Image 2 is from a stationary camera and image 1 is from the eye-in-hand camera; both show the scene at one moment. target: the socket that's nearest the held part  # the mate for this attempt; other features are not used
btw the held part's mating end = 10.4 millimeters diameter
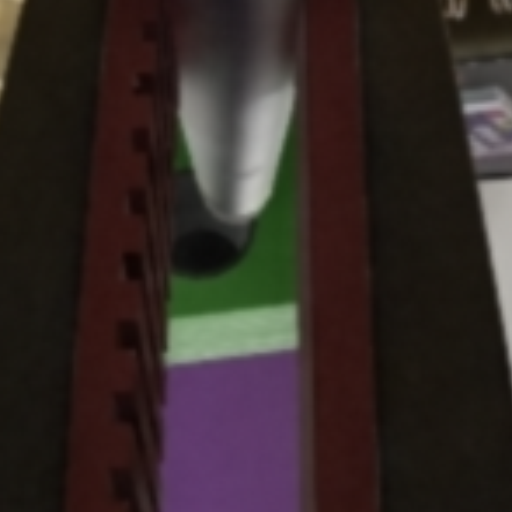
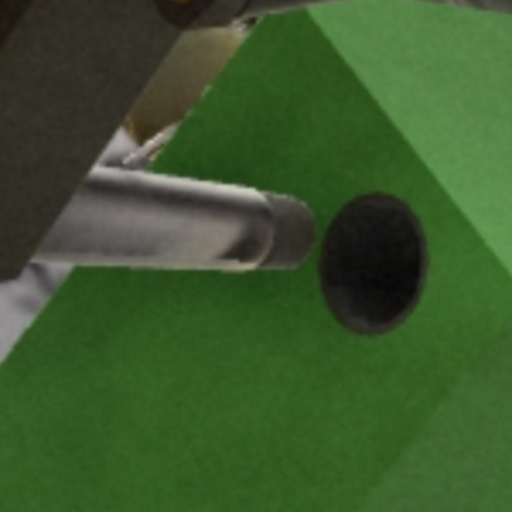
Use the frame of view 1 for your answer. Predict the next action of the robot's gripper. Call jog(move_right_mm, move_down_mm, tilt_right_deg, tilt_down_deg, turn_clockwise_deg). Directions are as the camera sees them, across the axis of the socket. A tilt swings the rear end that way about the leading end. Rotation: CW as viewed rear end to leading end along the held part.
jog(-4.7, 1.8, 1, 1, 0)
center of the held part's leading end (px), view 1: (235, 195)
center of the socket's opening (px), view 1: (197, 222)
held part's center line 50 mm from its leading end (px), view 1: (234, 53)
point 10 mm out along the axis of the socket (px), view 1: (196, 205)
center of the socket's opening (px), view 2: (373, 264)
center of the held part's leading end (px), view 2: (292, 233)
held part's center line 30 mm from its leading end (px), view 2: (94, 215)
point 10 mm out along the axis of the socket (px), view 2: (309, 256)
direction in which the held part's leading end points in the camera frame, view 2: [0.65, 0.03, 0.76]
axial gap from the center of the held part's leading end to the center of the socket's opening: 0.0078 m
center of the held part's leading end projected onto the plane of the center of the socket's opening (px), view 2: (342, 239)
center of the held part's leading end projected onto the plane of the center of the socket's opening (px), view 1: (234, 208)
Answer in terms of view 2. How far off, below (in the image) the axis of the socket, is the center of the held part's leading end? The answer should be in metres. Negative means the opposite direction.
-0.0021
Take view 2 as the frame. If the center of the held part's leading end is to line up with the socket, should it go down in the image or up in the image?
down
